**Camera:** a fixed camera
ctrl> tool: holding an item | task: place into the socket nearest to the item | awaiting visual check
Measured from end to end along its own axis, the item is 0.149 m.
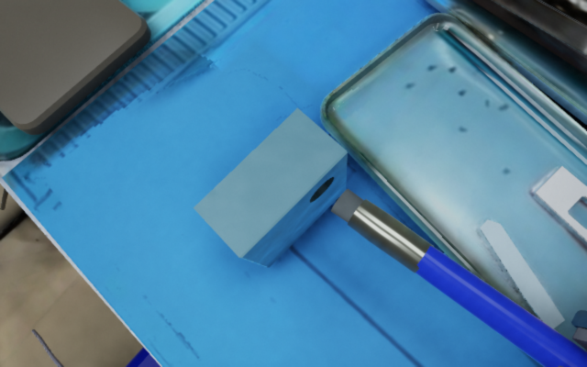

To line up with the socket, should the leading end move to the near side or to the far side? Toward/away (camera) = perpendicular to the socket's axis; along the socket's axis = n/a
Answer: far side
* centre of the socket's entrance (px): [321, 189]
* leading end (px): [339, 199]
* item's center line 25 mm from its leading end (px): [414, 252]
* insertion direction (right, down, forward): [-0.70, -0.66, 0.27]
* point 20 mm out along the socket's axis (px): [370, 235]
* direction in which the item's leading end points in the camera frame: [-0.78, -0.56, 0.28]
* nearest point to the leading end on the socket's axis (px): [338, 205]
